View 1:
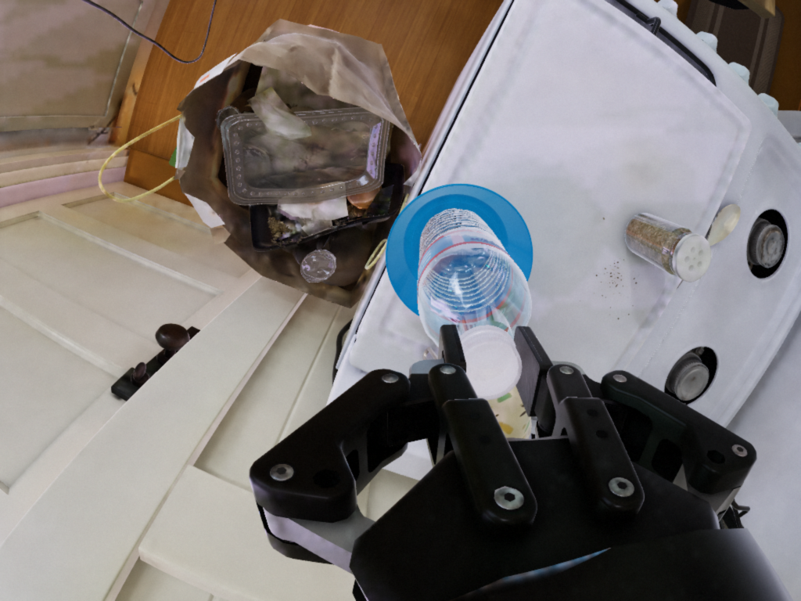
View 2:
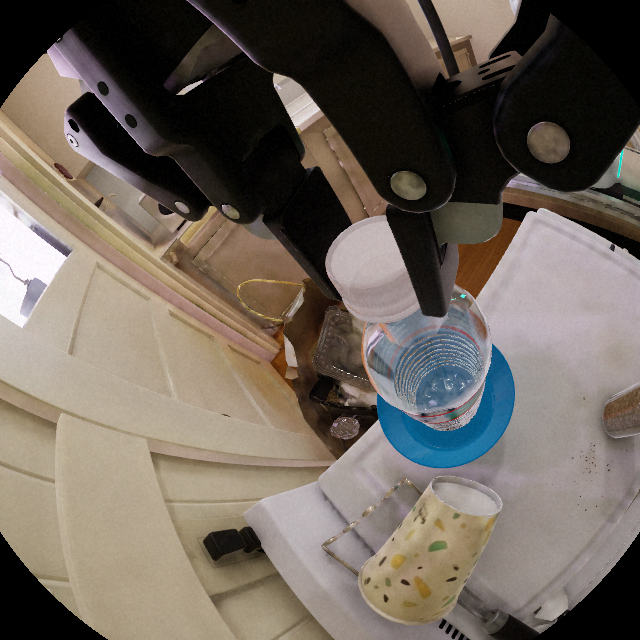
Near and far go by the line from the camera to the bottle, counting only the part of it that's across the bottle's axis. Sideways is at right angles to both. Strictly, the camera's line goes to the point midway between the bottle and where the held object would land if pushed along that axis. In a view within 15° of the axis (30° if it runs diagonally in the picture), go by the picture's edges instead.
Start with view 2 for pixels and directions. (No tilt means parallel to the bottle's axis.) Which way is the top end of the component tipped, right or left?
It's tipped right.
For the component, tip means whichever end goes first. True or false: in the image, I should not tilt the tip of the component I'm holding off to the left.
True
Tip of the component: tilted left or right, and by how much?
Left by 3°
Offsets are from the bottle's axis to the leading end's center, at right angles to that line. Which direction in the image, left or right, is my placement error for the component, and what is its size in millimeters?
Left, 3.1 mm
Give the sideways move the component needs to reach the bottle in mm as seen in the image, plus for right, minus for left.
+3.1 mm
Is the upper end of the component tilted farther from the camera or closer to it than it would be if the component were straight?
farther
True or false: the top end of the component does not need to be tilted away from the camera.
True
